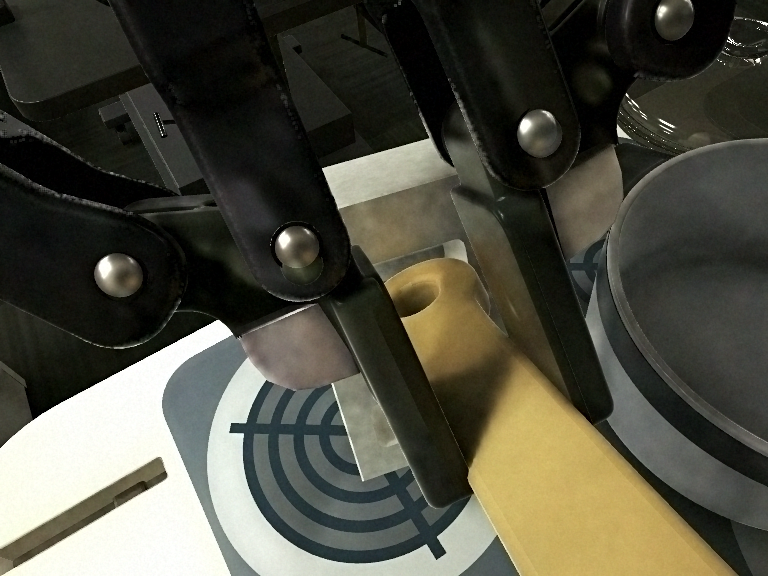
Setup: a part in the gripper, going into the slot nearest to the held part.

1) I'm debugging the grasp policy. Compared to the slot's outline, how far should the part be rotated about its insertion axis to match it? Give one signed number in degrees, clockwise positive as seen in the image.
16°
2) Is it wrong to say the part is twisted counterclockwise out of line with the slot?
No
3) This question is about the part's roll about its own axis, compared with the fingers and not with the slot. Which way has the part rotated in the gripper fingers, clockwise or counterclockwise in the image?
Counterclockwise
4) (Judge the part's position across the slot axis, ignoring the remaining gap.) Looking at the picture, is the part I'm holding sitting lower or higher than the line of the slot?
lower
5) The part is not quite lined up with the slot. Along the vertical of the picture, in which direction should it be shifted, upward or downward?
Upward
